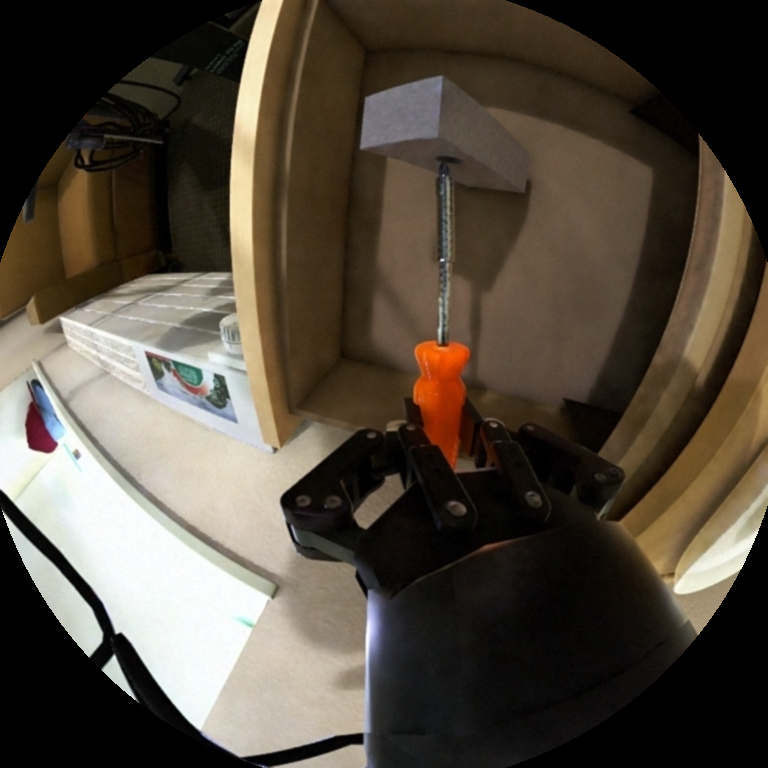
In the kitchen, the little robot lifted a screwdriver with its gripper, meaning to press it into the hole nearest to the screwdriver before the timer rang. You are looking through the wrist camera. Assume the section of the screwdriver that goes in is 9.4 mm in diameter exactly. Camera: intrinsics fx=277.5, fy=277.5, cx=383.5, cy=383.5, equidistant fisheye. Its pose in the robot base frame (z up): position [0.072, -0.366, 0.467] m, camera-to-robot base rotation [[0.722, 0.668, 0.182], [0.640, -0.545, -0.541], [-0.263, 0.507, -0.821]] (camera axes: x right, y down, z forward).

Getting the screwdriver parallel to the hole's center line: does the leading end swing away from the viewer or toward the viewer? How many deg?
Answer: Toward, 10.3°

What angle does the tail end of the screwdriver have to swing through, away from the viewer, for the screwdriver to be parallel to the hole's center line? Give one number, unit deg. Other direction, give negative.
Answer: 10.3

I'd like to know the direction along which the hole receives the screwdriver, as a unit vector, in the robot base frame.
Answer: [-0.60, 0.80, 0.00]

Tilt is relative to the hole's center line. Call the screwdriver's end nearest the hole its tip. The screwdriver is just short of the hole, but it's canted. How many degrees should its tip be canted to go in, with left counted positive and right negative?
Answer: -6.9°

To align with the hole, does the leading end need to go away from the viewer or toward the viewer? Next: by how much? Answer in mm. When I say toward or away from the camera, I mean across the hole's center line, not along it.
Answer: Unclear from this view: probably between 12.0 mm toward and 2.0 mm toward. I'd look again from closer, or from another side.

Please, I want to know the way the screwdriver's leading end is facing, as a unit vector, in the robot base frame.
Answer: [-0.69, 0.70, -0.17]

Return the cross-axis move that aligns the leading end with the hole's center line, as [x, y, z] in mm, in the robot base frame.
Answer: [2.5, 1.9, 3.1]
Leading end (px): [443, 161]
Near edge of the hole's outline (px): [449, 156]
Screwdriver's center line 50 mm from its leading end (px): [445, 247]
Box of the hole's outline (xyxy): [435, 156, 463, 163]
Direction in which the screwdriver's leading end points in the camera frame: [-0.01, -0.93, -0.37]

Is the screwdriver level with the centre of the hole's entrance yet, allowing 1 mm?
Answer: Yes
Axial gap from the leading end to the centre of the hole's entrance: 0.3 mm
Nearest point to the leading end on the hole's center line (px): [449, 160]
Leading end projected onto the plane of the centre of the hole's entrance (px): [443, 160]
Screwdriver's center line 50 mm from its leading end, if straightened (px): [434, 246]
